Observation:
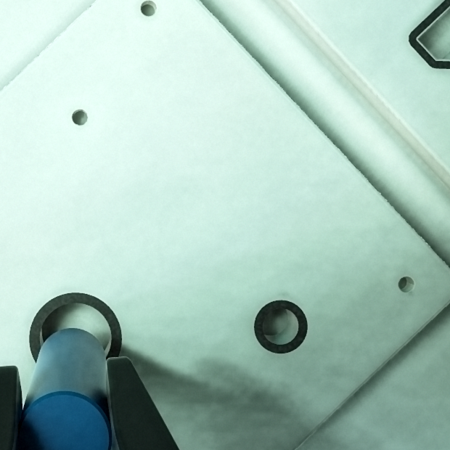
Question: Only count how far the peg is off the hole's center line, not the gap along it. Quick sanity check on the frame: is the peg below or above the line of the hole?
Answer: Below
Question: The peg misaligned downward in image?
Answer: Yes
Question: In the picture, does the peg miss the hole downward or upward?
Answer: It misses downward in the picture.
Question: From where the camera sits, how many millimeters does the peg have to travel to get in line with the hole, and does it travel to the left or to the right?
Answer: 0.7 mm, to the right
